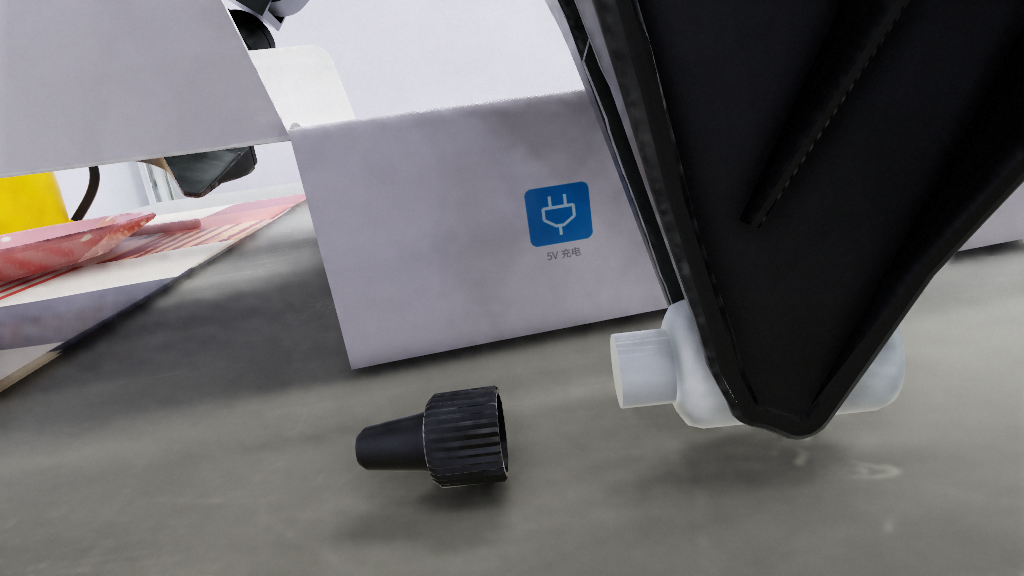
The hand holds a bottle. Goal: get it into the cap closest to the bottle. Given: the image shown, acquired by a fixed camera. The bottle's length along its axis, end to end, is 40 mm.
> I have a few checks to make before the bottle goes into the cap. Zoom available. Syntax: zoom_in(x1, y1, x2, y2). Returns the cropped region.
zoom_in(410, 196, 790, 576)
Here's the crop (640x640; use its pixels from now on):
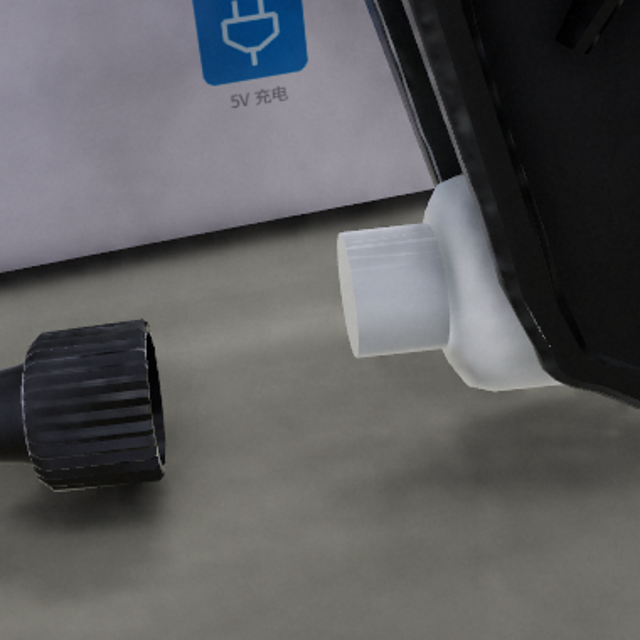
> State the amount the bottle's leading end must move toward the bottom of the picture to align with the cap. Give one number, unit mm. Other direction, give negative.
7.3
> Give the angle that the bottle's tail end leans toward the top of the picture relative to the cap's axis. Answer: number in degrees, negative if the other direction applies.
-1
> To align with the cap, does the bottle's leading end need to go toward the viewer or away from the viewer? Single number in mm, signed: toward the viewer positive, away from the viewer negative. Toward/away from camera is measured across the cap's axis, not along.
-3.2
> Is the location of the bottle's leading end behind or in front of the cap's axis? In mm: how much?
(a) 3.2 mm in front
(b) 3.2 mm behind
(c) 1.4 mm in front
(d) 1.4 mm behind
a
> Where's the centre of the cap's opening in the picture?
(155, 397)
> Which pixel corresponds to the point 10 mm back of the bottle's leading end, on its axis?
(453, 283)
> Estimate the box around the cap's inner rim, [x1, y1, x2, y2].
[146, 331, 165, 465]
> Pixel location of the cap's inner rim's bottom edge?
(163, 465)
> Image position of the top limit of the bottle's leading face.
(338, 232)
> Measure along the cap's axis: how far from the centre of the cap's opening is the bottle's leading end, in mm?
19.5 mm
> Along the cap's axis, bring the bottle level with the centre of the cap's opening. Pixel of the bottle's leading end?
(144, 320)
